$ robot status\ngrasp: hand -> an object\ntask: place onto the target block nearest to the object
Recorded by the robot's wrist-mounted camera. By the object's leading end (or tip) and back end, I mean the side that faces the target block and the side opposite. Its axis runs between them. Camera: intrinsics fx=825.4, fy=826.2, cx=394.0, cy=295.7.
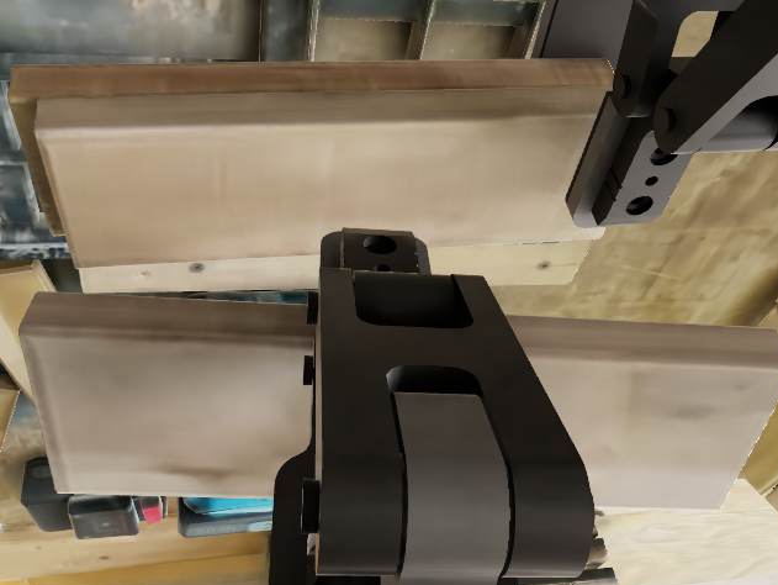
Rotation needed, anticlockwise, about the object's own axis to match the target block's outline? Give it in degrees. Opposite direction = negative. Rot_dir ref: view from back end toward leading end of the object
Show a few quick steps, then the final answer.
Across its leading end, its midline runs from (54, 377) to (735, 404)
Matched to the target block, that would run from (55, 381) to (737, 400)
So it's rolled about 1° clockwise
Answer: 1

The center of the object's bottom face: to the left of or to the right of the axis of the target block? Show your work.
Leading end at (408, 391), target block at (361, 194)
Gap along the axis ≈ 56.1 mm
Pushed straight on, it lands at (368, 203)
Its miss has a component of 5.6 px to the right
Scale that way ≈ 3.94 px/mm
Offset = 5.6 / 3.94 = 1.4 mm
Answer: Right

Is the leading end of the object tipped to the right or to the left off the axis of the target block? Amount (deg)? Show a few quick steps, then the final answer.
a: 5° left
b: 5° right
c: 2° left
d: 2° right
Leading end at (408, 391)
10 mm back along its center line: (411, 425)
If it were straight, that would be at (417, 432)
The difference has a component of 4.5 px to the left
At about 4.83 px/mm, that's 4.5 / 4.83 = 0.9 mm
Its back end leans asin(0.9 / 10) = 5° that way, so its leading end points to the right
Answer: b

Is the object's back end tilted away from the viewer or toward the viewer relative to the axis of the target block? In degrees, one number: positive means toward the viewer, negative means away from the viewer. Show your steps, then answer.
Leading end at (408, 391)
10 mm back along its center line: (411, 425)
If it were straight, that would be at (417, 432)
The difference has a component of 5.9 px toward the viewer
At about 2.23 px/mm, that's 5.9 / 2.23 = 2.6 mm
Its back end leans asin(2.6 / 10) = 15° that way, so its leading end points away from the viewer
Answer: 15

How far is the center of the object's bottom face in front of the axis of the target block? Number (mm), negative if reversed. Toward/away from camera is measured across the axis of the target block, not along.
-3.7

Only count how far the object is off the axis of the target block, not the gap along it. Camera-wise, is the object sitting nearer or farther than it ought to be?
farther

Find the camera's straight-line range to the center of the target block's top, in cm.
21.0 cm

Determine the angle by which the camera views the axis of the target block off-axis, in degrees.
46°

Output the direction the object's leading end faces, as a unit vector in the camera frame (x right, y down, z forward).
[-0.04, -0.62, 0.78]

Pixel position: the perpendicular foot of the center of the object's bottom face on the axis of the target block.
(400, 384)

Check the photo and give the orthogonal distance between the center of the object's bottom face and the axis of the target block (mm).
4.0 mm
